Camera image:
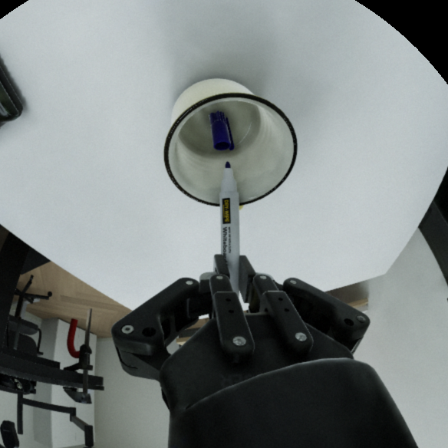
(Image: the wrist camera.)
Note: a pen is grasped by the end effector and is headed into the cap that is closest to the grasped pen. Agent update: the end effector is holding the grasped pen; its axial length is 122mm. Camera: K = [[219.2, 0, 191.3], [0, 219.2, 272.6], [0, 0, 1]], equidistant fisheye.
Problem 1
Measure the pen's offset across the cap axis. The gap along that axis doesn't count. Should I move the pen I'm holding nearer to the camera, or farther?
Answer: I should move it farther.
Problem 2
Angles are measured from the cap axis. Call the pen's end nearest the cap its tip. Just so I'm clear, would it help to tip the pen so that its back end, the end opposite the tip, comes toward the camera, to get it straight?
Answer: Yes
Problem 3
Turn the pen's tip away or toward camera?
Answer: away
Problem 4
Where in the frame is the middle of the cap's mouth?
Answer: [222, 146]
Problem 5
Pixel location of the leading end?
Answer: [227, 161]
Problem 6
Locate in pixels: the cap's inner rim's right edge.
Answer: [229, 145]
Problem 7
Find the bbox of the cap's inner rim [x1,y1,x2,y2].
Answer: [214, 141, 229, 149]
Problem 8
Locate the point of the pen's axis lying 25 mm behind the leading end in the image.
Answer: [228, 189]
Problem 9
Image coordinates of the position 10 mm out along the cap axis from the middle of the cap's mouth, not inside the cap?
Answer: [223, 155]
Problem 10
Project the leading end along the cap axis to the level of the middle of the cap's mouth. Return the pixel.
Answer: [224, 142]
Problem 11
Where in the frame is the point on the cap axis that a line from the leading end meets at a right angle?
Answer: [225, 164]
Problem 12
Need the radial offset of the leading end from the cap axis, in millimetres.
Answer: 5.2
